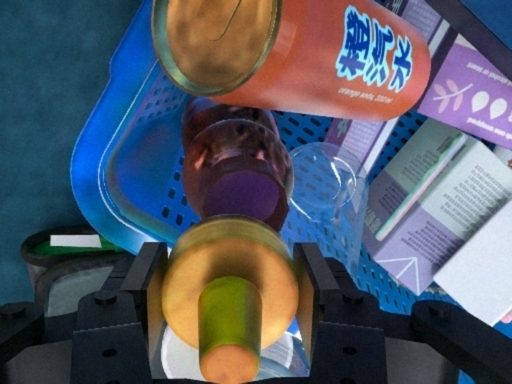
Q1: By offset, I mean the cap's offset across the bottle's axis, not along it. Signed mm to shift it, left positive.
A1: -8.0 mm
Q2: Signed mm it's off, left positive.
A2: 8.0 mm
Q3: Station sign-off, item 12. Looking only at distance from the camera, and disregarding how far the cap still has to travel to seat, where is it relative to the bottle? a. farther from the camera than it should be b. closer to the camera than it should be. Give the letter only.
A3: a
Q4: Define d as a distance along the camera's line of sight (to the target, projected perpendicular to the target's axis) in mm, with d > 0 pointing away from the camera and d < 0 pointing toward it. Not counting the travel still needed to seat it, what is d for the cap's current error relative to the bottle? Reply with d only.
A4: 5.4
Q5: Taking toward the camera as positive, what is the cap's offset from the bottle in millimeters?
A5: -5.4 mm
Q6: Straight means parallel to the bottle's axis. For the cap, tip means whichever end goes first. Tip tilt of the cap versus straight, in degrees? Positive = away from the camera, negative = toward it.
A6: +2°
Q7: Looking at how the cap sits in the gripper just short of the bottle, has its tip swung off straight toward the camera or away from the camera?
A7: Its tip has swung 2° away from the camera.
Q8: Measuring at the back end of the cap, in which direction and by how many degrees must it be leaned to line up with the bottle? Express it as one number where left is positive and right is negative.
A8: -3°
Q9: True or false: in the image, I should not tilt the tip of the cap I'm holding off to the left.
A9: False
